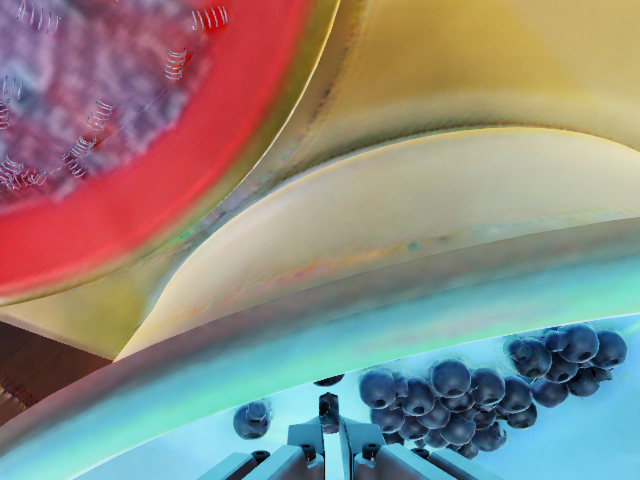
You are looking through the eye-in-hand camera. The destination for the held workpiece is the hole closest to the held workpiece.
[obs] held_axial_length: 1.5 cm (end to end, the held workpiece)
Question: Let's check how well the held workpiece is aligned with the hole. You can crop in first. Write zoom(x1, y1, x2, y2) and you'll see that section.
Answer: zoom(270, 340, 370, 440)
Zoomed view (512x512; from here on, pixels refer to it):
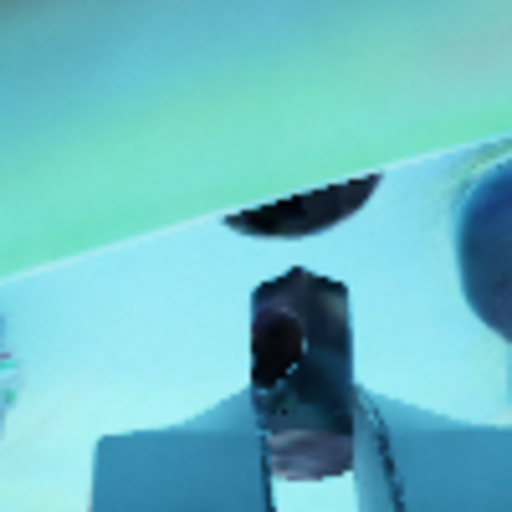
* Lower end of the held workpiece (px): [298, 273]
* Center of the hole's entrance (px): [293, 205]
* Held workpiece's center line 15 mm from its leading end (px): [305, 451]

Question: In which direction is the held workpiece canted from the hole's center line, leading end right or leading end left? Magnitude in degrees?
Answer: Right, 5°

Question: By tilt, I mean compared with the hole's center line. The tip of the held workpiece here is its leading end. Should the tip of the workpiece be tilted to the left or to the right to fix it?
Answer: The tip should be tilted to the left.

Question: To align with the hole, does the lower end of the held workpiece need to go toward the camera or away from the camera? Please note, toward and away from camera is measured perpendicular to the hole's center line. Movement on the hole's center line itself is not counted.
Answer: Toward

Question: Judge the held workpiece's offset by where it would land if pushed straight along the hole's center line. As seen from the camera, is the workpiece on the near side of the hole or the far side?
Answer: far

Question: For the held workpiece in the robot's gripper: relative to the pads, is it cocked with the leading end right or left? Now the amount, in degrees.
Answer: 0°
